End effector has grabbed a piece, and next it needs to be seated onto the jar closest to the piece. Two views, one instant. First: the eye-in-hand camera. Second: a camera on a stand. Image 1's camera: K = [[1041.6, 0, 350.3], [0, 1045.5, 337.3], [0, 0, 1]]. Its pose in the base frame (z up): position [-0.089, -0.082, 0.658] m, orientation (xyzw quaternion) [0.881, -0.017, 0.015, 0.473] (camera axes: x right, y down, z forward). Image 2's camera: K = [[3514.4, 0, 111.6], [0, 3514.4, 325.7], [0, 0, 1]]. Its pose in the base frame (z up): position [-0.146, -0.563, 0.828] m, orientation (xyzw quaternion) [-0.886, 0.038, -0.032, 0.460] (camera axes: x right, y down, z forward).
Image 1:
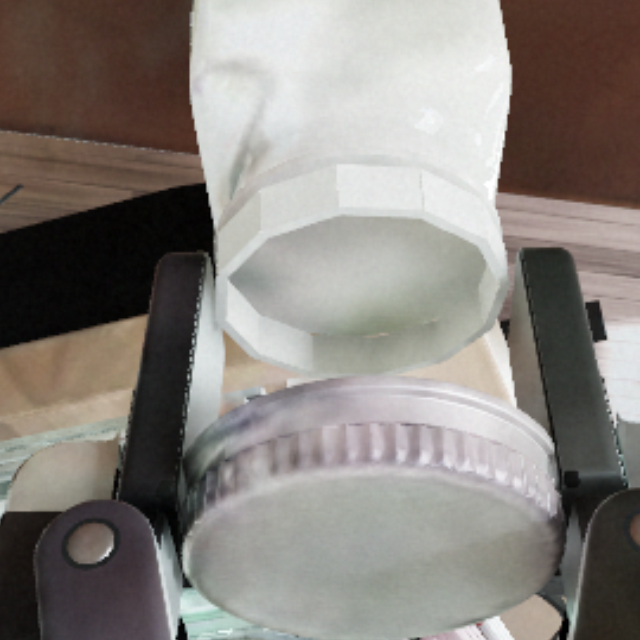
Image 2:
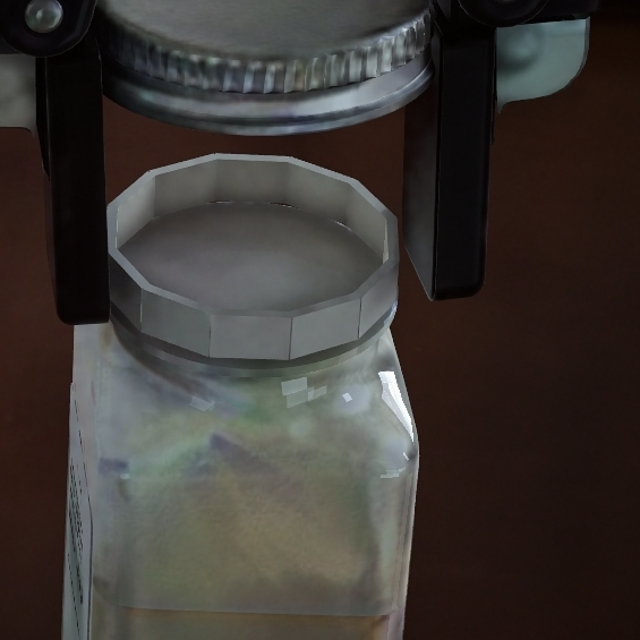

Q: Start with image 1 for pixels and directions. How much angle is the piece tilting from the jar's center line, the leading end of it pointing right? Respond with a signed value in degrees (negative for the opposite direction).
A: 0
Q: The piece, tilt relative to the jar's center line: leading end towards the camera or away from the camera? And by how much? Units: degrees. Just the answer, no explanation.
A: Away, 5°
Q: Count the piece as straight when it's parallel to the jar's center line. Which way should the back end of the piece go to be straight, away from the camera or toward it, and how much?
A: Away from the camera, 5 degrees.
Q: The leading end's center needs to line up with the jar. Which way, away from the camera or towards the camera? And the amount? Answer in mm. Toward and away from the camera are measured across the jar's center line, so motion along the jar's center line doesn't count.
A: Towards, 0.2 mm
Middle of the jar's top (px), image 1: (361, 303)
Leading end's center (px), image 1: (369, 486)
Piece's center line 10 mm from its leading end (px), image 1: (373, 565)
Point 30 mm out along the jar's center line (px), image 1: (374, 518)
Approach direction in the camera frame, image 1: [-0.04, -0.83, 0.55]
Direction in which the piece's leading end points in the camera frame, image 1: [-0.03, -0.78, 0.63]
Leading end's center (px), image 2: (259, 58)
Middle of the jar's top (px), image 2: (252, 232)
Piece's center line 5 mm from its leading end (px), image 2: (260, 21)
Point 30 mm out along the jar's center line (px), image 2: (263, 29)
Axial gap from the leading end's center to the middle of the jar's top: 25.9 mm
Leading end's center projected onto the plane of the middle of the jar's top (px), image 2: (249, 233)
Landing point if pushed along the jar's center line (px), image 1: (358, 304)
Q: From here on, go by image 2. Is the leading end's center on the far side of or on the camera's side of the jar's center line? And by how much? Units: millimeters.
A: Camera's side, 0.2 mm
